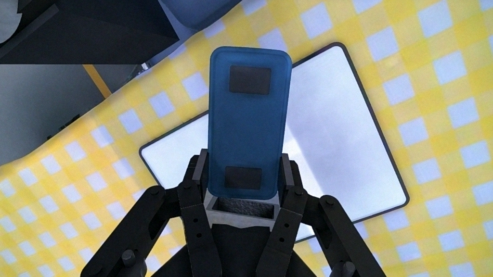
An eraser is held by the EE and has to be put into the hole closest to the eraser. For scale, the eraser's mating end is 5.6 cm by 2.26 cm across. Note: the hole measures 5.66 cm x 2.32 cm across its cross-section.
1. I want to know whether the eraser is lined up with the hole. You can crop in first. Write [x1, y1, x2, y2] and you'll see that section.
[40, 7, 310, 277]
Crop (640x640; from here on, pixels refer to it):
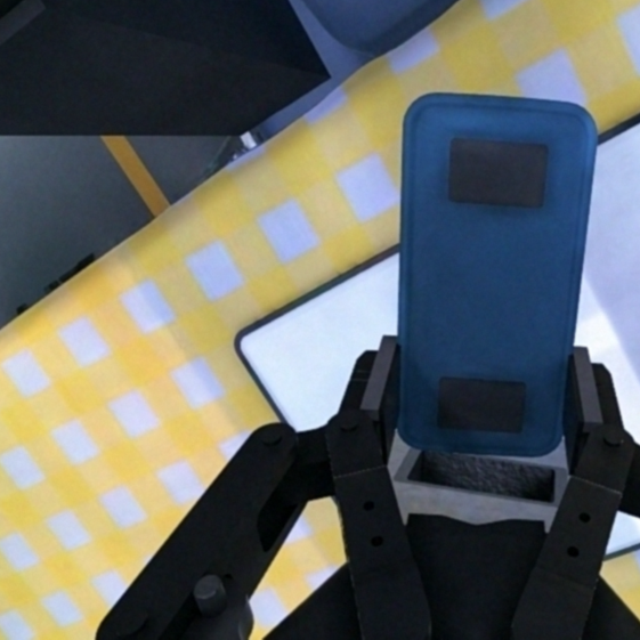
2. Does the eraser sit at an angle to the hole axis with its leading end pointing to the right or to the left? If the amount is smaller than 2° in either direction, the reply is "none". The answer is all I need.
none
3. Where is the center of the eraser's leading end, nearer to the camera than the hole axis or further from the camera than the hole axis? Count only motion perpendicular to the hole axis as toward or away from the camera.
Nearer
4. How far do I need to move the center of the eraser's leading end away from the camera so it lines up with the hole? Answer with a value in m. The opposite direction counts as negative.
+0.0180
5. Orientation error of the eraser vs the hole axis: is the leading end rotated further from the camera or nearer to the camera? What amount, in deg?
1° nearer
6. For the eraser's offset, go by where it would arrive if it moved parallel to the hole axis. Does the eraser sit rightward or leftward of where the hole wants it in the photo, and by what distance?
Leftward, 3.2 mm
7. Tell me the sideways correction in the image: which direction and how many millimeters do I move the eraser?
Right, 3.2 mm
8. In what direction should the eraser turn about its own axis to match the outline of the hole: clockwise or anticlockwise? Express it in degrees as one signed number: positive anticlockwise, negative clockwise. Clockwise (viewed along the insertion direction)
-8
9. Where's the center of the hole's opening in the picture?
(483, 474)
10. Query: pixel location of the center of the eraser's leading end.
(478, 440)
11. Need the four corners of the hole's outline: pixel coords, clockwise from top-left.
(421, 448), (556, 469), (554, 503), (406, 480)
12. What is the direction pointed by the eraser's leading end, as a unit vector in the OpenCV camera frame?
[-0.07, 0.96, 0.28]
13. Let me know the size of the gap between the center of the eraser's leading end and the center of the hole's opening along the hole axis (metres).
0.0255
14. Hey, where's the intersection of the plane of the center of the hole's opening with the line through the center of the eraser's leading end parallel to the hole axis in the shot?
(472, 501)
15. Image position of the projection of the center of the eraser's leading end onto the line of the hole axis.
(489, 416)
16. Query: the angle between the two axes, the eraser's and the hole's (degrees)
2
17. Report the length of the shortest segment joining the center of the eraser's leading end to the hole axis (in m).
0.0183
